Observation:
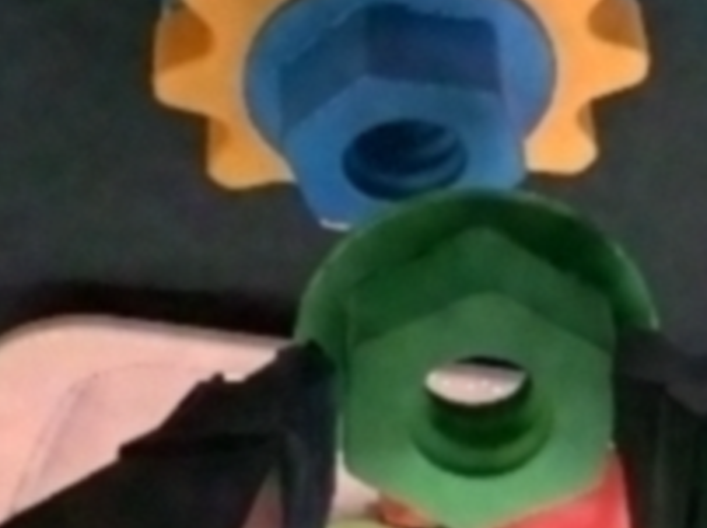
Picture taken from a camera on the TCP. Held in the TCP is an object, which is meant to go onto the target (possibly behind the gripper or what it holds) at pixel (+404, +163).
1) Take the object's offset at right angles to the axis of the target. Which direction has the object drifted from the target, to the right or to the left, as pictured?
It has drifted to the right.
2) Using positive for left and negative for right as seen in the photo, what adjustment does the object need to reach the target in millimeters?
+5.6 mm
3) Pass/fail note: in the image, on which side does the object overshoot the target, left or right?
Right
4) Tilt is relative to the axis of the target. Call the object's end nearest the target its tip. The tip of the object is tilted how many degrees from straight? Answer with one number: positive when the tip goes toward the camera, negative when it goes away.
-23°
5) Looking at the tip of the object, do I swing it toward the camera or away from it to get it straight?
Toward
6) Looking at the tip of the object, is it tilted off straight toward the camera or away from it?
Away
